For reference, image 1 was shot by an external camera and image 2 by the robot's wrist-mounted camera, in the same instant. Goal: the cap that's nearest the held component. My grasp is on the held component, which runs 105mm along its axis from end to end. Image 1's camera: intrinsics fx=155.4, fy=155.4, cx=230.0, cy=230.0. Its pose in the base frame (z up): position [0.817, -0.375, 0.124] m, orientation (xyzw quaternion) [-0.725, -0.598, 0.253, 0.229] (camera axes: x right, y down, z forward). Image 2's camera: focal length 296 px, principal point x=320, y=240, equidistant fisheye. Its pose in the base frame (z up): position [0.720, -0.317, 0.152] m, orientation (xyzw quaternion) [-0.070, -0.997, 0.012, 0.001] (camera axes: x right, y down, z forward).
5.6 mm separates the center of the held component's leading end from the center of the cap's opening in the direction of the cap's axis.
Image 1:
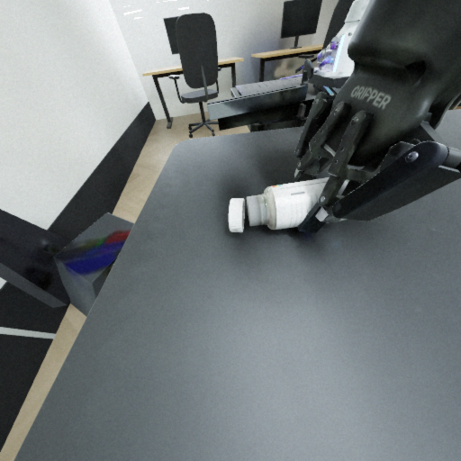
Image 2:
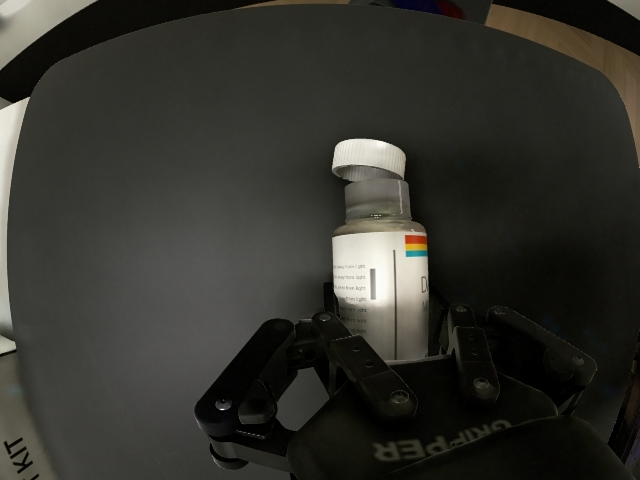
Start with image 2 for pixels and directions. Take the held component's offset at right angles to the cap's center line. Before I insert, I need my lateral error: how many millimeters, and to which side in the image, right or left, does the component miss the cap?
6 mm, right
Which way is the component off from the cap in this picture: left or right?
right
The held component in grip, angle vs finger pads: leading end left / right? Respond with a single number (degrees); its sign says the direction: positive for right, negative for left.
-1
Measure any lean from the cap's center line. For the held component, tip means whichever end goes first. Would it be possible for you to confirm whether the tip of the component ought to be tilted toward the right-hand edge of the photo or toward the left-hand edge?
It ought to be tilted toward the right-hand edge.
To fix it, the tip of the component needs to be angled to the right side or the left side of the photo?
It needs to be angled to the right side.
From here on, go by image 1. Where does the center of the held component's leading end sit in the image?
x=248, y=211
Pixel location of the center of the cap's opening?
x=243, y=215
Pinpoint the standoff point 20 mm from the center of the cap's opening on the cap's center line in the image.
x=260, y=216
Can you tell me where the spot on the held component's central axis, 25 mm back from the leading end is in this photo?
x=269, y=208
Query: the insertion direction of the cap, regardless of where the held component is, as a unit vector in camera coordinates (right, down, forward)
[-0.99, -0.04, 0.16]
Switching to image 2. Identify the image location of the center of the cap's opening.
x=367, y=176
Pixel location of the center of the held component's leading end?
x=376, y=187
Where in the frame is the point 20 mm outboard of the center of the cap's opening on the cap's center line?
x=362, y=211
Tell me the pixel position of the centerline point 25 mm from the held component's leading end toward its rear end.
x=379, y=232
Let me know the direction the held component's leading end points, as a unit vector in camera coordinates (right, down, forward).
[-0.03, -1.00, 0.08]
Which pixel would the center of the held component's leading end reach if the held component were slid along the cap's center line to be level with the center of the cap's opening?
x=377, y=177
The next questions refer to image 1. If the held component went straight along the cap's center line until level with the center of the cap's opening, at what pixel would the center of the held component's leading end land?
x=243, y=211
